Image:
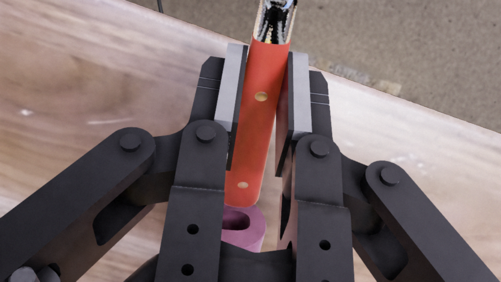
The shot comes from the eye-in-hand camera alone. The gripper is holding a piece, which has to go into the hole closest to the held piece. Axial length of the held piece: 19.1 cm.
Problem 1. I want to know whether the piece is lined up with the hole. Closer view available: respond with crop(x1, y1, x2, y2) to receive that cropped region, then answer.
crop(110, 50, 340, 280)
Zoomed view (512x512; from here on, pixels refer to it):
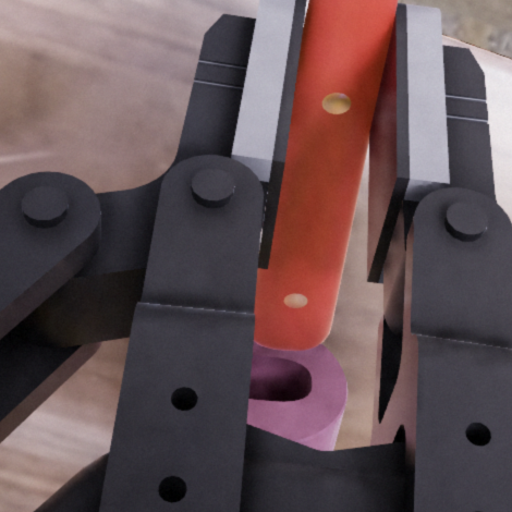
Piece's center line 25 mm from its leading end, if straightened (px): (304, 241)
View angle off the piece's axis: 36 degrees
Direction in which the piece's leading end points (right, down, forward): [-0.14, 0.68, 0.72]
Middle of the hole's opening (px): (265, 377)
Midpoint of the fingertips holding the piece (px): (338, 73)
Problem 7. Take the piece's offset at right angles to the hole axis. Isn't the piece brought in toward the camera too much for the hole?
No
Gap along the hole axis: 6 mm
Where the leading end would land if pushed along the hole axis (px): (278, 361)
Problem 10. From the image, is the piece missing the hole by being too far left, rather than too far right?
No
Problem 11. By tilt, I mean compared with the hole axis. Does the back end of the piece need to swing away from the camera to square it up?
Yes
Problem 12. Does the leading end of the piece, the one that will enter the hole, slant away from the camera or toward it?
away
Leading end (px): (283, 338)
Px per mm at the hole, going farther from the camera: 3.6
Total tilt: 11 degrees
